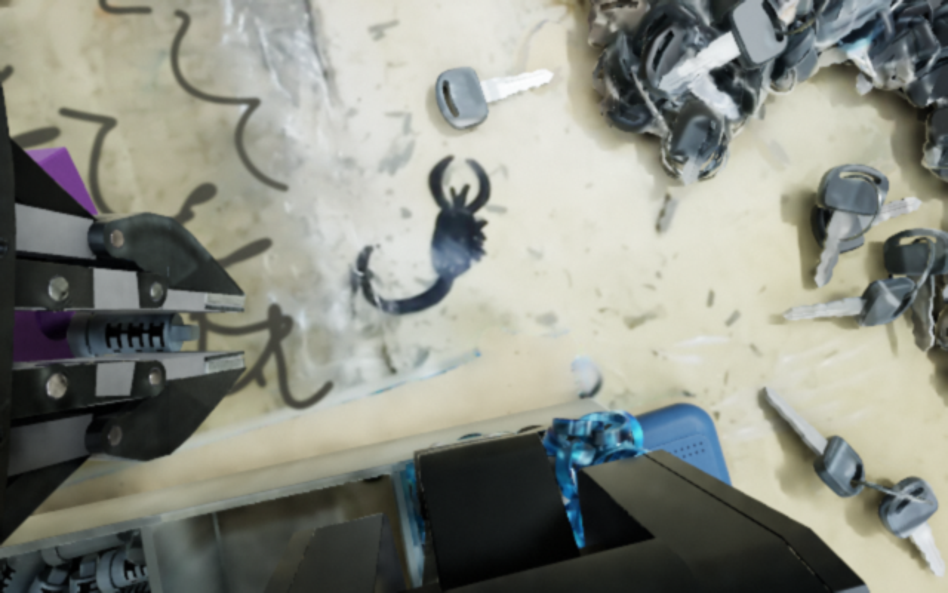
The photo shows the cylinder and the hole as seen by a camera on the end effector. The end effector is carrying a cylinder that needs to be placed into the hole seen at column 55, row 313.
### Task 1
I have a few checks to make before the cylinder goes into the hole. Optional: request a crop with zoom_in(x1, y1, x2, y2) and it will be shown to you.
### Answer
zoom_in(0, 190, 320, 510)
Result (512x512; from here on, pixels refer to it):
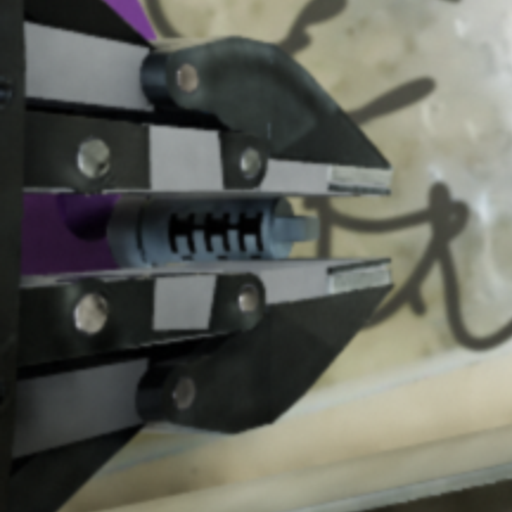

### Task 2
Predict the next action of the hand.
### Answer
Swing the cylinder's rear end 7° up in the image and 5° toward the camera, pivoting on its leading end. Move the cylinder 7 mm up in the image and 15 mm away from the camera. Then slide it straight in.

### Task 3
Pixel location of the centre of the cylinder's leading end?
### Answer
(129, 230)

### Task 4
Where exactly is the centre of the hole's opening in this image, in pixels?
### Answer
(88, 198)

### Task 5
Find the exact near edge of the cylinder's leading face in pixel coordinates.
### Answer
(106, 234)

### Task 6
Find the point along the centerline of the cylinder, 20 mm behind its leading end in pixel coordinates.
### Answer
(248, 229)

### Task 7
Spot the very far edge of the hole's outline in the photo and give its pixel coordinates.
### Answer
(118, 195)

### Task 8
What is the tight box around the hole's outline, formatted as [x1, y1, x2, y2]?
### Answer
[55, 154, 118, 241]

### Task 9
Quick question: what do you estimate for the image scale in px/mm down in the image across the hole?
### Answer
5.0

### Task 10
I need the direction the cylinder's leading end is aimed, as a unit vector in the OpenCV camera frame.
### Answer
[-0.99, 0.00, -0.17]

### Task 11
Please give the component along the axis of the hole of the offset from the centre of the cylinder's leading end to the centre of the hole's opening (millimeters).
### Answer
16 mm

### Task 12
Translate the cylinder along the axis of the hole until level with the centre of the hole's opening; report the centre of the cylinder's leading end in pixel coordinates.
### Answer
(34, 242)

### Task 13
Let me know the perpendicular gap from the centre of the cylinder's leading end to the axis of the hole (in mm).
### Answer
17 mm
